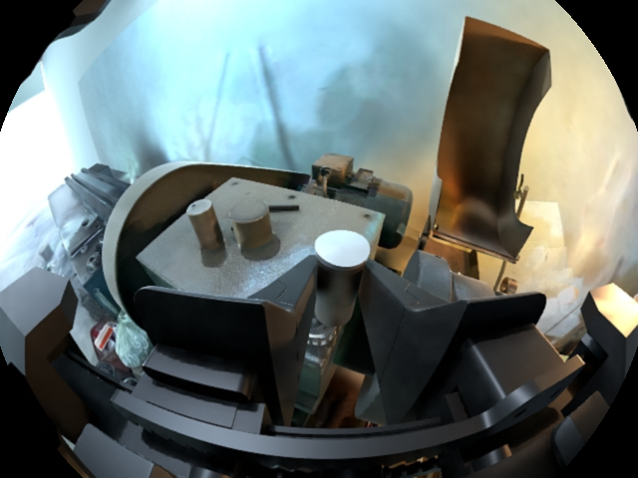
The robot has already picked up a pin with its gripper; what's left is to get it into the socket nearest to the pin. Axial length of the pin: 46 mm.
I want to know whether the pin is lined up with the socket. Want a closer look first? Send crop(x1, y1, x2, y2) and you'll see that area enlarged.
crop(260, 230, 420, 390)
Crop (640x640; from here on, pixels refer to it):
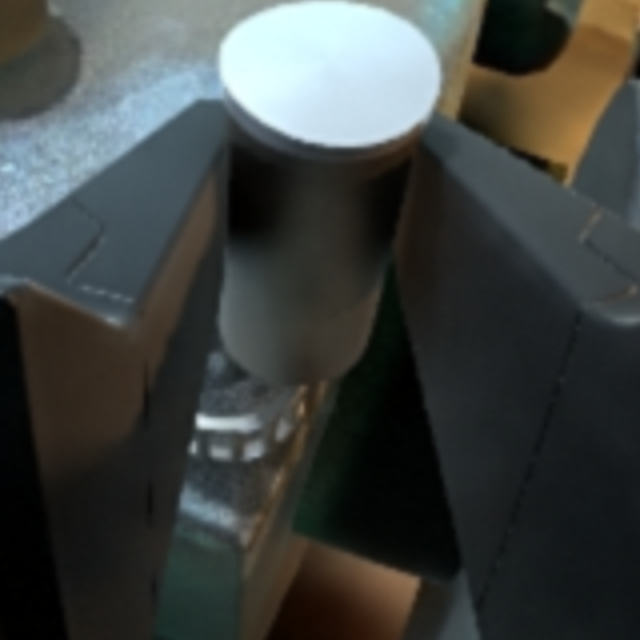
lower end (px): (294, 324)
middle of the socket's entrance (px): (224, 354)
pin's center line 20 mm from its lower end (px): (308, 230)
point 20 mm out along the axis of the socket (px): (224, 283)
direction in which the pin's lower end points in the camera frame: [-0.03, 0.78, 0.63]
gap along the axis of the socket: 12.2 mm
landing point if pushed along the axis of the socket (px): (289, 365)
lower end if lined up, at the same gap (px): (224, 313)
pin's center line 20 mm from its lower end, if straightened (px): (304, 241)
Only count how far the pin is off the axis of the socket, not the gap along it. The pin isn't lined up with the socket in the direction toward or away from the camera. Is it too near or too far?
Too near
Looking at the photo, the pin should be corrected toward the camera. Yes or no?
No
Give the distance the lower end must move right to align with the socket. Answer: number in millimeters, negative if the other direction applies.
-9.3
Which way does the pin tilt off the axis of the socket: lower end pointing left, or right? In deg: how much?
1° left
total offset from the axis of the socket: 9.4 mm
